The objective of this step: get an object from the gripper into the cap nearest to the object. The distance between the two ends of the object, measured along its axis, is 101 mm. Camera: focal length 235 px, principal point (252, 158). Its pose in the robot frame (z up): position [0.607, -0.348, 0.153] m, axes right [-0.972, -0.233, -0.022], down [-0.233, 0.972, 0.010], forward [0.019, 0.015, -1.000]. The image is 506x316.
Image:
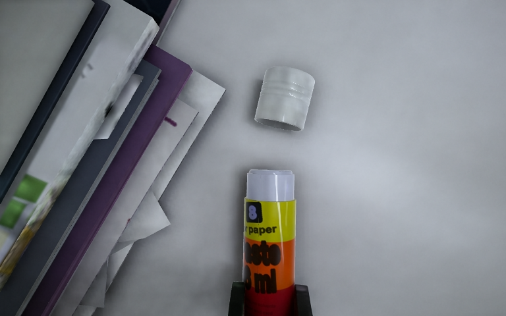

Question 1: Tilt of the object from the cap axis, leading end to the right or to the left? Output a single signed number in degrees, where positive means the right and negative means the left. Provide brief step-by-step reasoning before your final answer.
Leading end at (270, 170)
50 mm back along its center line: (268, 258)
If it were straight, that would be at (250, 254)
The difference has a component of 18.9 px to the right
At about 1.77 px/mm, that's 18.9 / 1.77 = 10.7 mm
Its rear end leans asin(10.7 / 50) = 12° that way, so its leading end points to the left
=> -12

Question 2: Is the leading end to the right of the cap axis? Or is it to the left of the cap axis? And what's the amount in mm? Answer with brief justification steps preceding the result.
Leading end at (270, 170), cap at (278, 125)
Gap along the axis ≈ 26.5 mm
Pushed straight in, it lands at (281, 124)
Its miss has a component of 3.1 px to the right
Scale that way ≈ 1.74 px/mm
Offset = 3.1 / 1.74 = 1.8 mm
=> right, 1.8 mm

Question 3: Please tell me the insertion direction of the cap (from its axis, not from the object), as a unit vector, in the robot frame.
[0.00, -1.00, 0.00]

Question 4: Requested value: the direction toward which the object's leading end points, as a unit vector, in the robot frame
[0.21, -0.98, -0.05]

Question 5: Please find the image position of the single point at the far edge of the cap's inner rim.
(277, 128)

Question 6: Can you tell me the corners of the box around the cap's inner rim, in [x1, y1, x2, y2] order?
[255, 118, 301, 130]

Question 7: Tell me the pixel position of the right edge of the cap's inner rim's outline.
(301, 130)

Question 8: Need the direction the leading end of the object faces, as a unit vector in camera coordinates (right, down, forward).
[0.02, -1.00, 0.04]

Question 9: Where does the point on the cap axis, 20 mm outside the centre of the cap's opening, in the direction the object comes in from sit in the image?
(270, 158)

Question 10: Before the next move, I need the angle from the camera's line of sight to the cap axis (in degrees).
82 degrees

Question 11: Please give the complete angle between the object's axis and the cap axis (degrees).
13 degrees
